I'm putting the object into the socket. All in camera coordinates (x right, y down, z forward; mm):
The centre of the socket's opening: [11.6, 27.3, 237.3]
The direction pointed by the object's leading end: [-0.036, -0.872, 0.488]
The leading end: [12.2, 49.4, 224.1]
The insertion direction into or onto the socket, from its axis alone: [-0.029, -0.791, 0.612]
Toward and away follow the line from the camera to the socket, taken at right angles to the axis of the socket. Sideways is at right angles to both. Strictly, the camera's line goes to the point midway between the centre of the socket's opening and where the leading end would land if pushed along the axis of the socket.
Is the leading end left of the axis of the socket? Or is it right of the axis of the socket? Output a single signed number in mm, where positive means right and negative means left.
-0.3
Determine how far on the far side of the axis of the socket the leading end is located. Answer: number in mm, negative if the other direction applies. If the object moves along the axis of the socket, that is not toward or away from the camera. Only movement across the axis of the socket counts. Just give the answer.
+3.1
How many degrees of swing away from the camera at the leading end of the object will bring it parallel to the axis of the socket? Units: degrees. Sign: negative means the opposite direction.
+8
